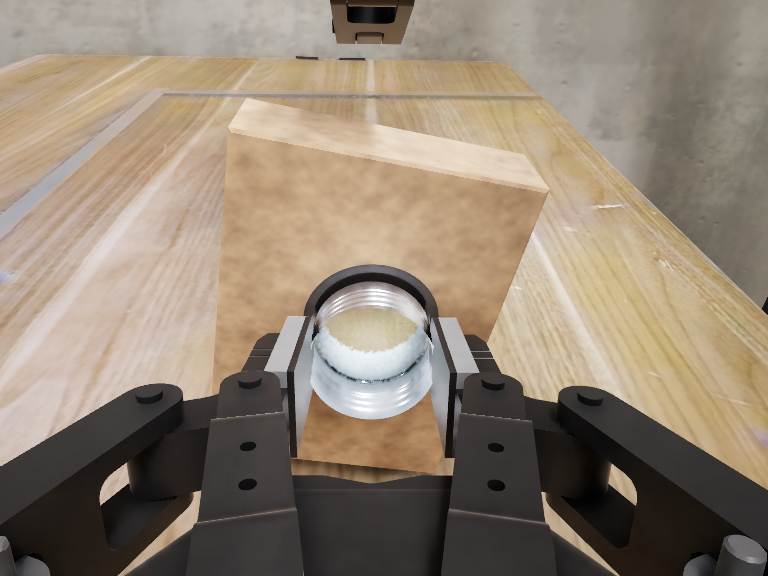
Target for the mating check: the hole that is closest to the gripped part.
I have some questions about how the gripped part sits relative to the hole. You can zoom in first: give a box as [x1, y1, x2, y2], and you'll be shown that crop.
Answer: [230, 170, 480, 420]
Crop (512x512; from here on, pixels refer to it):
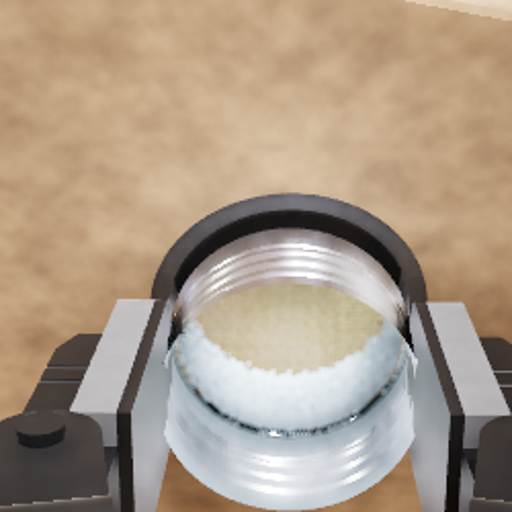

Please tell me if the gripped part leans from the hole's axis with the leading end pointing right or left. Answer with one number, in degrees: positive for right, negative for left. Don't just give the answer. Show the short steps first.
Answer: Leading end at (290, 334)
10 mm back along its center line: (290, 369)
If it were straight, that would be at (291, 379)
The difference has a component of 1.1 px left
At about 7.16 px/mm, that's 1.1 / 7.16 = 0.2 mm
Its tail end leans asin(0.2 / 10) = 1° that way, so its leading end points right
=> 1

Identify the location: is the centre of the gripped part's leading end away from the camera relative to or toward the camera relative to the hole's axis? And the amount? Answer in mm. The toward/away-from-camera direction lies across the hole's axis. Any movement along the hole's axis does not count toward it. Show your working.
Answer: Leading end at (290, 334), hole at (289, 311)
Gap along the axis ≈ 5.5 mm
Pushed straight in, it lands at (289, 312)
Its miss has a component of 0.3 px away from the camera
Scale that way ≈ 5.27 px/mm
Offset = 0.3 / 5.27 = 0.1 mm
=> away, 0.1 mm

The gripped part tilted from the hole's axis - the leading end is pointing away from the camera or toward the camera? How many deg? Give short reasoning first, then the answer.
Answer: If it were straight, the gripped part would be seen about 38° from end-on
It's seen about 29° from end-on
Its tail end leans 38 - 29 = 9° toward the camera, so its leading end points away from the camera
=> away, 9°
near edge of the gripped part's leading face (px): (286, 225)
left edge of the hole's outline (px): (168, 317)
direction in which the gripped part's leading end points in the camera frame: [-0.02, -0.41, 0.91]
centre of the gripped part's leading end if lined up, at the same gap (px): (290, 334)
